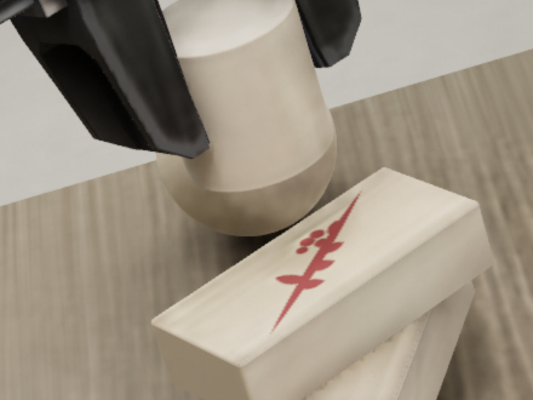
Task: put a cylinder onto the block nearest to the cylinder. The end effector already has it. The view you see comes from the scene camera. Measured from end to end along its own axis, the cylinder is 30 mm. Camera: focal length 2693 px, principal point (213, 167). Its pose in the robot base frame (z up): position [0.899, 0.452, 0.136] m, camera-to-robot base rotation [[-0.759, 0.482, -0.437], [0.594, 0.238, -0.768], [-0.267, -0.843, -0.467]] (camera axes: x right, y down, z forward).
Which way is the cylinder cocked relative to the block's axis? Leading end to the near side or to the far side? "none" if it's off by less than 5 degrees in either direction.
none
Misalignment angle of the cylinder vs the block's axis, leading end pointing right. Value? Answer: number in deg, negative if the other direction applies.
0
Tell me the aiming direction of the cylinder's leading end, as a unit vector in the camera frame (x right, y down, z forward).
[0.27, 0.85, 0.46]
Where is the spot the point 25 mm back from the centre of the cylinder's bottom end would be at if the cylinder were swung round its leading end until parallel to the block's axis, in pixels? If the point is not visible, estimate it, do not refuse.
(225, 39)
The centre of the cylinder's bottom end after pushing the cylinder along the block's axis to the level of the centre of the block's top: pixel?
(287, 240)
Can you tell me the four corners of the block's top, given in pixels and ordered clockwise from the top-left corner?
(147, 320), (383, 164), (481, 200), (239, 365)
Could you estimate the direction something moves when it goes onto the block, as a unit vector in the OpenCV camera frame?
[0.27, 0.84, 0.47]
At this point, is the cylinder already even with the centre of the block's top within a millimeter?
No
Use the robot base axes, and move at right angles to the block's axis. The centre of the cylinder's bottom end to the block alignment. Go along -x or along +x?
+x
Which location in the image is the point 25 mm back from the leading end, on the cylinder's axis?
(225, 38)
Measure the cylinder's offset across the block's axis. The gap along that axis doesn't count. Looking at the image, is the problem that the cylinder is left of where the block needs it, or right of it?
It's left of it.
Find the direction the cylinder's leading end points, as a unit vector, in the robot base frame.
[0.00, 0.01, -1.00]
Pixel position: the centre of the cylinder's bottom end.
(260, 152)
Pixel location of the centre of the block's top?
(315, 260)
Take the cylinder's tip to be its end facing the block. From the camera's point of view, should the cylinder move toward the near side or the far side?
Toward the near side.
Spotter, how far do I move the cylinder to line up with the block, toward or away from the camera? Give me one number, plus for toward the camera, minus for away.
+10 mm
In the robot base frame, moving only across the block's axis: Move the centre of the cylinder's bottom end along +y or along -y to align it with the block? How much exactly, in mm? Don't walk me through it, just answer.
+y, 11 mm
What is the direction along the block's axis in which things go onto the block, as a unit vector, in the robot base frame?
[0.00, 0.00, -1.00]
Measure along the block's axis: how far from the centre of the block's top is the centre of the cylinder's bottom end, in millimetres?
20 mm
